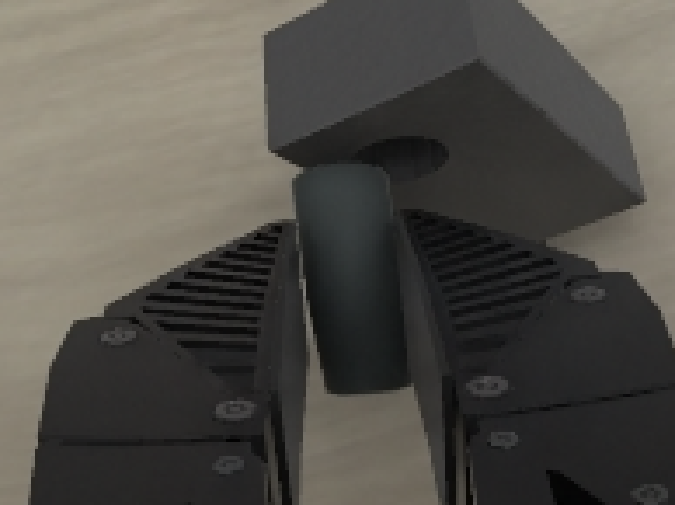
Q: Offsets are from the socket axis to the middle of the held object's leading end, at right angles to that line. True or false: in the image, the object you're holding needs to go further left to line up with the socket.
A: False
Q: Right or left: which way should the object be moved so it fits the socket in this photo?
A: right
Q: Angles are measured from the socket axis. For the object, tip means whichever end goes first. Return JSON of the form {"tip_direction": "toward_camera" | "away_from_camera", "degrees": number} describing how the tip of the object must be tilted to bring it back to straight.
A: {"tip_direction": "away_from_camera", "degrees": 11.2}
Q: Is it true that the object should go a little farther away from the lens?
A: Yes
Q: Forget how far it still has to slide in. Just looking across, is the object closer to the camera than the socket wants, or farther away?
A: closer
